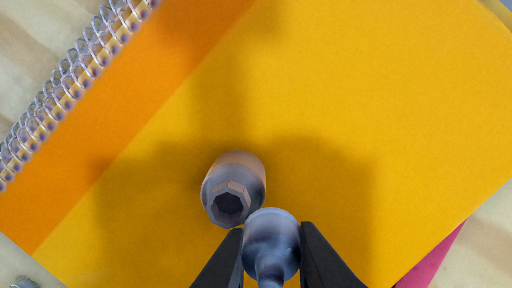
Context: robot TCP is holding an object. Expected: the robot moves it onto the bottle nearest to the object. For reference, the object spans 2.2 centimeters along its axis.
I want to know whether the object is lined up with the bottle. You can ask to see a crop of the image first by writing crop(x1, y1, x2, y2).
crop(140, 68, 360, 288)
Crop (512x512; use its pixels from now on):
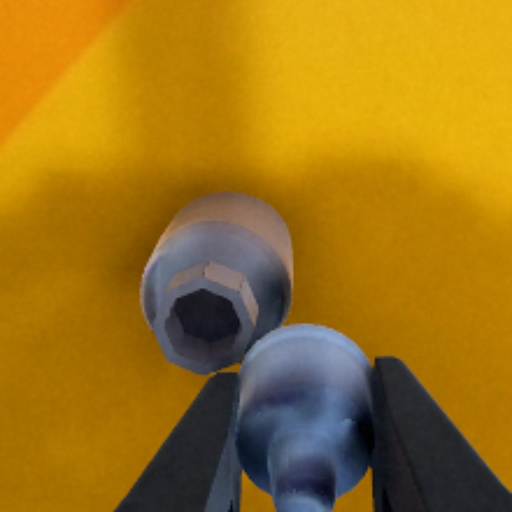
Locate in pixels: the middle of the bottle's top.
(203, 326)
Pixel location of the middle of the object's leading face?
(307, 383)
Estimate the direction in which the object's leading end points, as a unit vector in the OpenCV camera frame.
[0.05, -0.35, 0.93]
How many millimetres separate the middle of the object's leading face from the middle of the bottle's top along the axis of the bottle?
3.4 mm
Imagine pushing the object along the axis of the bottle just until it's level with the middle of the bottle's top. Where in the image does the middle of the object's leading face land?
(307, 373)
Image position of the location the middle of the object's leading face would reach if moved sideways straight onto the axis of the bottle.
(199, 335)
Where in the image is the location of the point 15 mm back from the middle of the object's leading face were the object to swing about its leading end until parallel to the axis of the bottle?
(305, 437)
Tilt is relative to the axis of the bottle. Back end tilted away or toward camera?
away
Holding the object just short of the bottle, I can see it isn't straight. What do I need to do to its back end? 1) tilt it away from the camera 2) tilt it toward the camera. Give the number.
2
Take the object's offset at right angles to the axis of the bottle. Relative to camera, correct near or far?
Near
